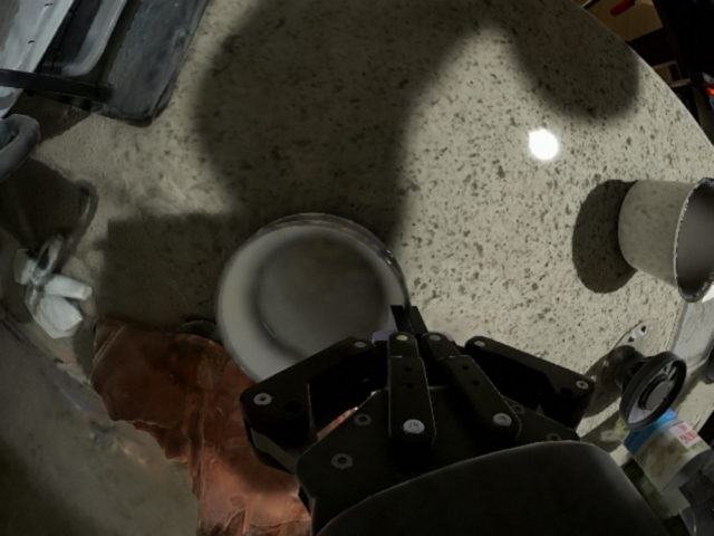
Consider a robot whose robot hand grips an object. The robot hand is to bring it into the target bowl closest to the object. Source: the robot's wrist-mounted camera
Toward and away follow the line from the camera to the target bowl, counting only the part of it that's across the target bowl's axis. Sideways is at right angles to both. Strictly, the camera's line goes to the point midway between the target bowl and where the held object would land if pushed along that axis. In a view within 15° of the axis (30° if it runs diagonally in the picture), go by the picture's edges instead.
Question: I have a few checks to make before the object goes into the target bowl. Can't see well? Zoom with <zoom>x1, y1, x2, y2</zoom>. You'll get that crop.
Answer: <zoom>220, 110, 560, 450</zoom>
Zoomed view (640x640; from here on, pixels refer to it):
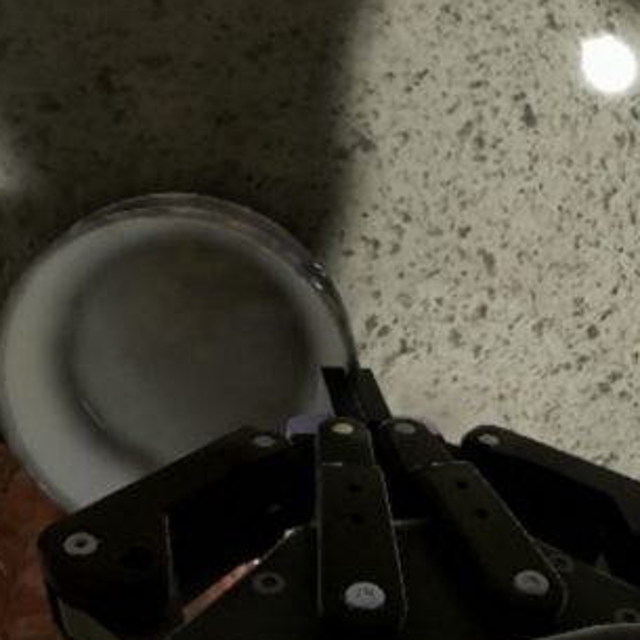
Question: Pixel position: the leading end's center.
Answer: (187, 354)
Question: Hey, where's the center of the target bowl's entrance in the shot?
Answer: (177, 374)
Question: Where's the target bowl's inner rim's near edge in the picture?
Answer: (241, 217)
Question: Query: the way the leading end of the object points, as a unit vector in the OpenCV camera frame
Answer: [0.03, -0.25, 0.97]
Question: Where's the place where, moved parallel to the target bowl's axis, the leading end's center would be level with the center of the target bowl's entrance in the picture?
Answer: (191, 346)
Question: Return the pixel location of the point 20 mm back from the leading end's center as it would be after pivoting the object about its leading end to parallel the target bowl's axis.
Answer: (178, 377)
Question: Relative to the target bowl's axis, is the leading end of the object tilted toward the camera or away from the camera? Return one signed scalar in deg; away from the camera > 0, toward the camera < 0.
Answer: 1.7
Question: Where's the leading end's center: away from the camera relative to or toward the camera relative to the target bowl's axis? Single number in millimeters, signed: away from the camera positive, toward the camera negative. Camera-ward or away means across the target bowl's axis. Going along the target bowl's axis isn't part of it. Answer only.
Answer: -12.7
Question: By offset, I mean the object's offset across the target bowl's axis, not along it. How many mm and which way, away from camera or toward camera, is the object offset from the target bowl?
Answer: 12.7 mm toward the camera.
